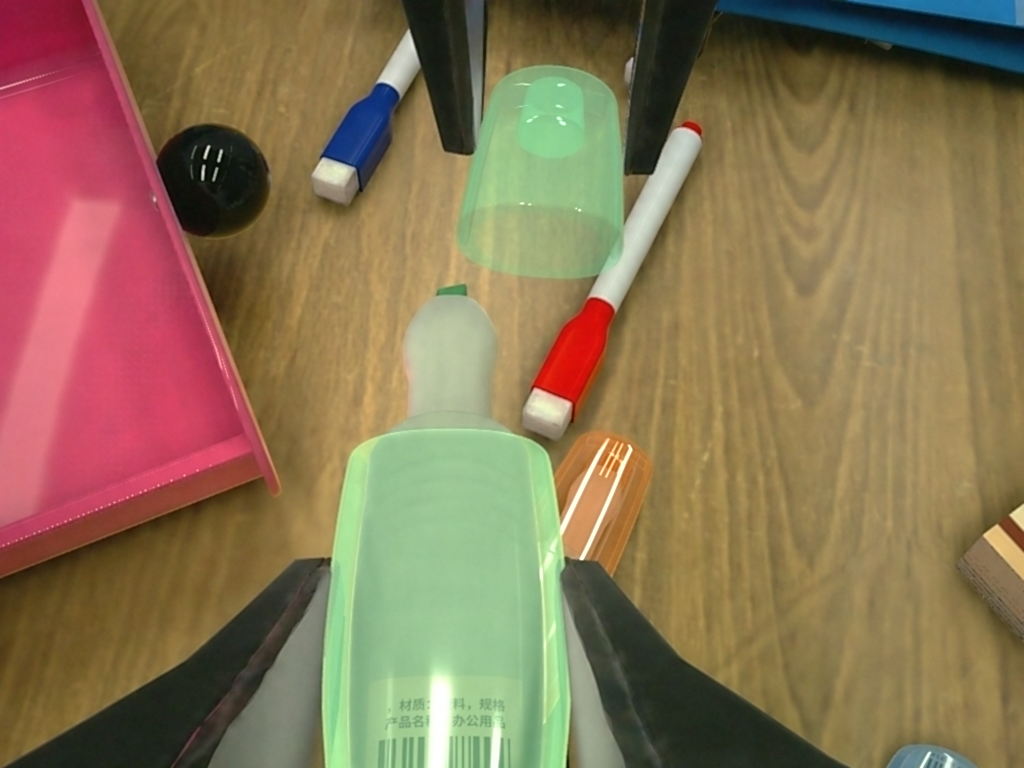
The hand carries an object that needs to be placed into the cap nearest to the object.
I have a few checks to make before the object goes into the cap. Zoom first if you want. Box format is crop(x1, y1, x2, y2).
crop(300, 80, 740, 520)
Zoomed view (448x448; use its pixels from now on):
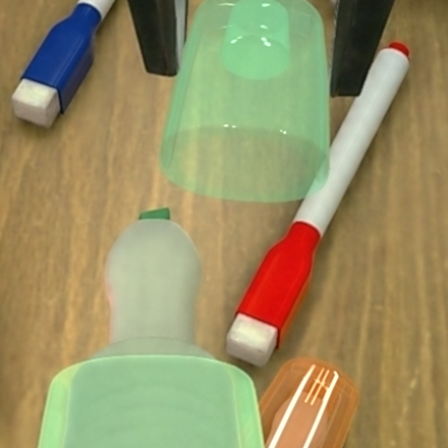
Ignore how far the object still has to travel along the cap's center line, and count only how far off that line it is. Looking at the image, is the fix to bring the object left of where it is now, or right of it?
The fix is to bring it right.
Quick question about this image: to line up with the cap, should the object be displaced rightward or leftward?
It should be displaced rightward.
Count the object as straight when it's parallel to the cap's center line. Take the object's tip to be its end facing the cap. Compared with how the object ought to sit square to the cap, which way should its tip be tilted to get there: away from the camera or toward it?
Toward it
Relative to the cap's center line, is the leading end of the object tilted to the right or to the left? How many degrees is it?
left, 6°
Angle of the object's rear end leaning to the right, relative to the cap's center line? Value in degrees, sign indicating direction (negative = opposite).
6
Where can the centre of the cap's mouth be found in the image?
(243, 165)
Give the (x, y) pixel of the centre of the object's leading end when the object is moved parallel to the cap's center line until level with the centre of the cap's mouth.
(163, 156)
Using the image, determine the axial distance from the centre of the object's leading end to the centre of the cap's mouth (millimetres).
11 mm
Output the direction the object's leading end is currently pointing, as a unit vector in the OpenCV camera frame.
[-0.02, -0.73, 0.69]
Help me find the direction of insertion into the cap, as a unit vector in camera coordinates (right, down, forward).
[0.09, -0.76, 0.64]
